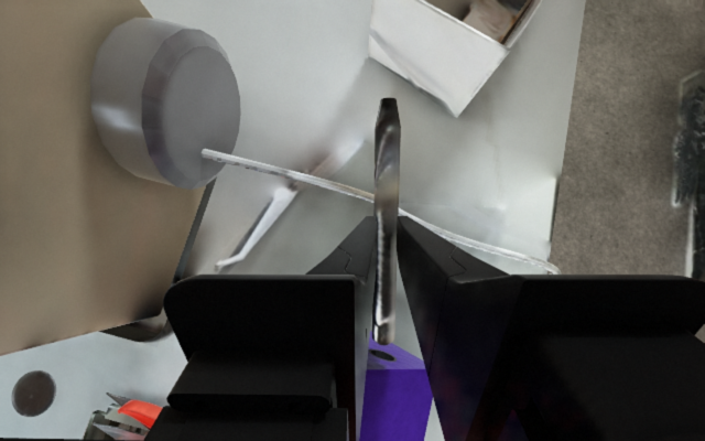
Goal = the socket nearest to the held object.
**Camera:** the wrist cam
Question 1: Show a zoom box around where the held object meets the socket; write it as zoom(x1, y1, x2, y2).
zoom(320, 250, 460, 390)
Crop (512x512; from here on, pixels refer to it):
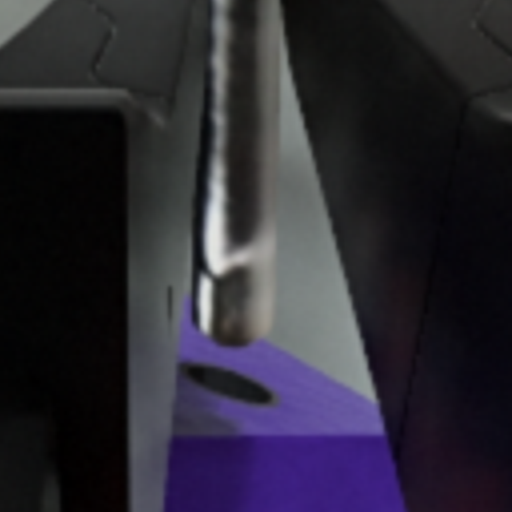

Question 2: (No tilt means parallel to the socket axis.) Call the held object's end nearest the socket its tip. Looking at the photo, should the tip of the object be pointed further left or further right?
It should be pointed further left.

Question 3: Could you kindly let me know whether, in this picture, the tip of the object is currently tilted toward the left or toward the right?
The tip is tilted toward the right.

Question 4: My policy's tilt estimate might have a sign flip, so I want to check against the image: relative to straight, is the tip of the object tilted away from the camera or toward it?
The tip is tilted away from the camera.
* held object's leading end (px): (231, 333)
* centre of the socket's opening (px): (229, 383)
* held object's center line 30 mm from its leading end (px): (236, 96)
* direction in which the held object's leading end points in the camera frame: [0.00, 0.99, 0.16]
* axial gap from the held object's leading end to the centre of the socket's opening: 7 mm
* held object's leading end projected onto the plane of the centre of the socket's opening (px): (217, 391)
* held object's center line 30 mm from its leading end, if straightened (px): (290, 89)
